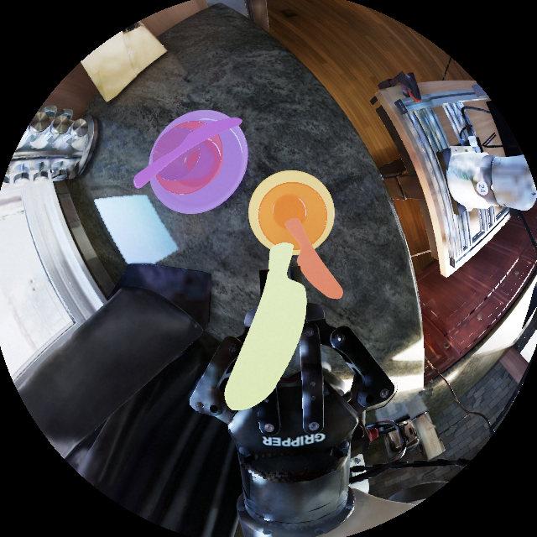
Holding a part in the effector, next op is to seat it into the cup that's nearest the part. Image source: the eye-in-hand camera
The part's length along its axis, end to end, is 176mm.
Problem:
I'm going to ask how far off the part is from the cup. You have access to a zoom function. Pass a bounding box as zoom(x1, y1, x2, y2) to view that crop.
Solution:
zoom(200, 150, 420, 370)
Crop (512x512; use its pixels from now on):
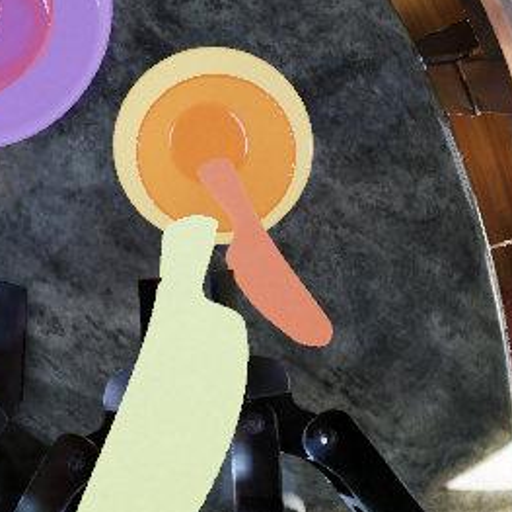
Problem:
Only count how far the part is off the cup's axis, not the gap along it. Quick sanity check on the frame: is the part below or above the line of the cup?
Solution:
Below
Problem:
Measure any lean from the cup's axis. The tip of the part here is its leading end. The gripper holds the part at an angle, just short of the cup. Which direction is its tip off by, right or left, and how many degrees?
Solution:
Right, 4 degrees
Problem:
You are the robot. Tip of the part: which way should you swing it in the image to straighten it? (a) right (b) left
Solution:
b
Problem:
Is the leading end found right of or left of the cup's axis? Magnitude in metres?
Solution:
Left, 0.0110 m
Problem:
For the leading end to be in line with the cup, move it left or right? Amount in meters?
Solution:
Right, 0.0110 m
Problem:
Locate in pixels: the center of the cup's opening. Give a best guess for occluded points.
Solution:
(217, 155)
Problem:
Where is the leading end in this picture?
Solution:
(193, 219)
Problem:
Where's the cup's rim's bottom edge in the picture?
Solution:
(214, 230)
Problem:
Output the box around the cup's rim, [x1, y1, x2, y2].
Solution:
[139, 78, 292, 229]
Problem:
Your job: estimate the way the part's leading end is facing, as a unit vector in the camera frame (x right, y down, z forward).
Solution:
[0.11, -0.34, 0.93]
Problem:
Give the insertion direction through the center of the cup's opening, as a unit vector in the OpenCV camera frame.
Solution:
[0.05, -0.35, 0.94]
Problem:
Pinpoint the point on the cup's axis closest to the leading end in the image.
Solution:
(218, 157)
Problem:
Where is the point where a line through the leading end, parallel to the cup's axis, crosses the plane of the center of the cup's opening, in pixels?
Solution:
(192, 213)
